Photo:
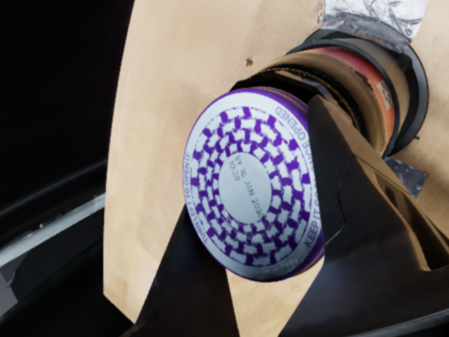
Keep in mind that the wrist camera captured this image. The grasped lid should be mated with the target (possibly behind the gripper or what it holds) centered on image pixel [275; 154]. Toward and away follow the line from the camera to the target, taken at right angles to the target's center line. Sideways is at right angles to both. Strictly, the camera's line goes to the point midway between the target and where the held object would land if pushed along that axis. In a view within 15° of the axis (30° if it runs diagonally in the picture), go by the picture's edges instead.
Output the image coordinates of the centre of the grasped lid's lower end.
[256, 185]

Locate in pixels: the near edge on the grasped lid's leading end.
[328, 129]

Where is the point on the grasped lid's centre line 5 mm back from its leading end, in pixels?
[246, 187]

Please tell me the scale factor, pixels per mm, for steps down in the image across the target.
2.7

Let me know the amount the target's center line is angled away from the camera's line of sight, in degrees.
34

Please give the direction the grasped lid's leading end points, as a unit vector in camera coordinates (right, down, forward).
[0.65, -0.13, 0.75]

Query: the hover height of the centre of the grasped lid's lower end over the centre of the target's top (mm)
15

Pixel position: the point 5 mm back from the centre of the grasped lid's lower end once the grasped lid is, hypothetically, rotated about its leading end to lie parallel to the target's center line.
[249, 191]

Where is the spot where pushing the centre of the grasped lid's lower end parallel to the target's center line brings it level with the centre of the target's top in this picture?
[274, 169]

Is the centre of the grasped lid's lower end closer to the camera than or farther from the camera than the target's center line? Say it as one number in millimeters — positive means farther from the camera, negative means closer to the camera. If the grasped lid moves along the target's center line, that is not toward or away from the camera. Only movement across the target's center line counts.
5

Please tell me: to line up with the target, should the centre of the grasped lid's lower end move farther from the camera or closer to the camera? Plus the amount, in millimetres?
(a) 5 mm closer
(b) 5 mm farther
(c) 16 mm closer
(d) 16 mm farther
a

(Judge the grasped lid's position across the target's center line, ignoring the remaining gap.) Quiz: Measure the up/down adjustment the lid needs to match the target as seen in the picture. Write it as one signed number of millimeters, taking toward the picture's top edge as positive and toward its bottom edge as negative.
+4 mm

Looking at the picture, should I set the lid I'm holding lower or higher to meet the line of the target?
higher

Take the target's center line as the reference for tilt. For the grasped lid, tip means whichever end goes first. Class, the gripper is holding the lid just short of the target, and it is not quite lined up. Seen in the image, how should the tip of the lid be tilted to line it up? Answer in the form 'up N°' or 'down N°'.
up 19°

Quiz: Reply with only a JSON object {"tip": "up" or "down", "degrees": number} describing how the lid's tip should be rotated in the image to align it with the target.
{"tip": "up", "degrees": 19}
